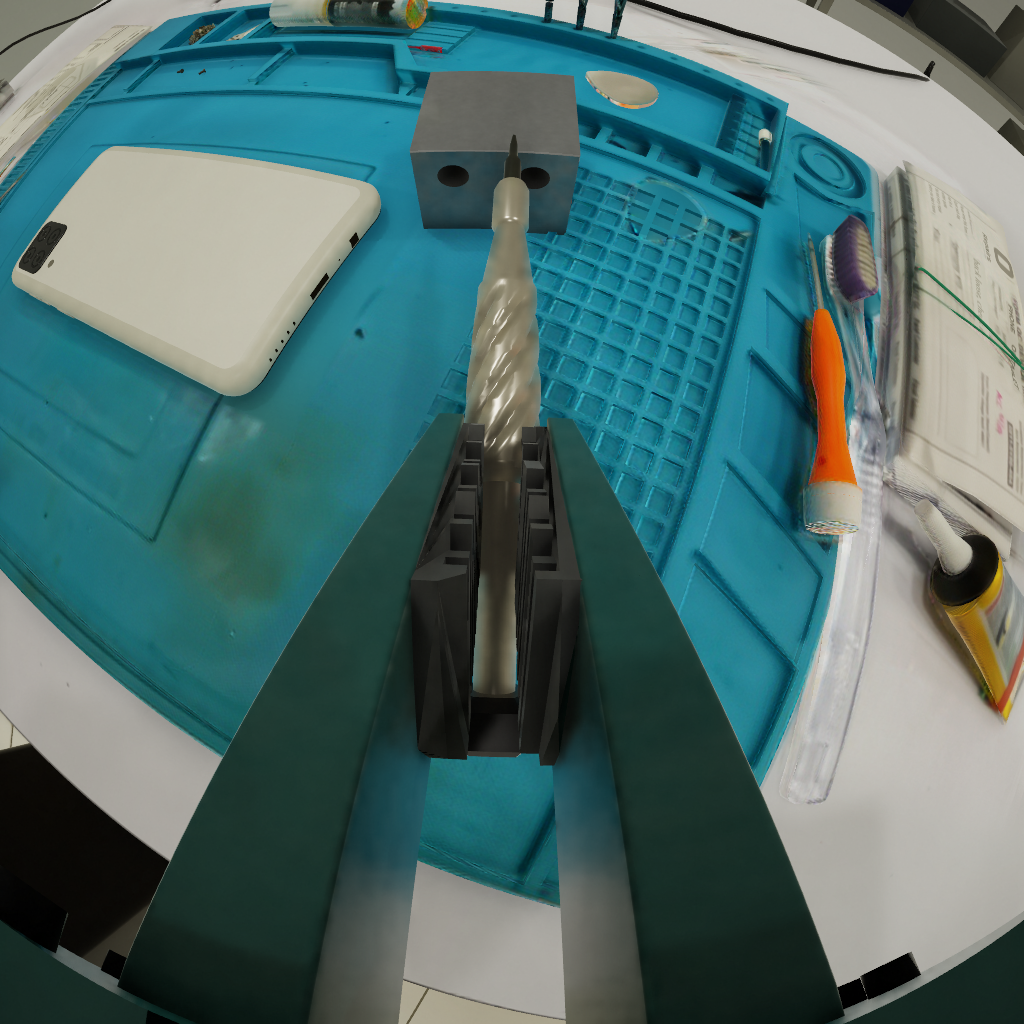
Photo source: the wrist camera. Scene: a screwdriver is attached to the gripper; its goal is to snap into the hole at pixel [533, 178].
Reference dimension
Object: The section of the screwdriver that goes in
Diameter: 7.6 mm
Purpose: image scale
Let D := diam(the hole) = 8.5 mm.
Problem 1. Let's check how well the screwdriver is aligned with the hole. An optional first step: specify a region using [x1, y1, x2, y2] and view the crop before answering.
[410, 0, 630, 220]
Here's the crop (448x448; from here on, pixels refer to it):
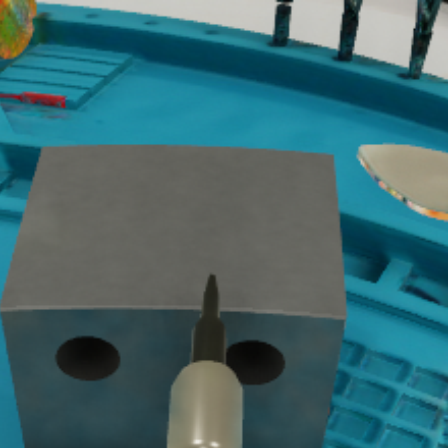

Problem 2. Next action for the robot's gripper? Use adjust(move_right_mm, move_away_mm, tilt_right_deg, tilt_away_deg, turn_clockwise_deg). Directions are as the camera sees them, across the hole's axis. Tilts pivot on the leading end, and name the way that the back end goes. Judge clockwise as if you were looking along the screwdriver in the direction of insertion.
adjust(5.2, 17.4, 0, -3, 0)
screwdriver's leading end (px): (212, 276)
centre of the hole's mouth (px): (252, 363)
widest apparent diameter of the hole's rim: 65 px
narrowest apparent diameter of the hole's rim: 44 px
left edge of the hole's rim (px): (219, 362)
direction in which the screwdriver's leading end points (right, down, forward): [0.03, -0.99, 0.11]
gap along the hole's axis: 3.0 mm
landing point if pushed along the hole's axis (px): (212, 262)
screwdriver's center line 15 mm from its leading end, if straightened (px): (207, 356)
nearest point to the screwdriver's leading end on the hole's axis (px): (252, 377)
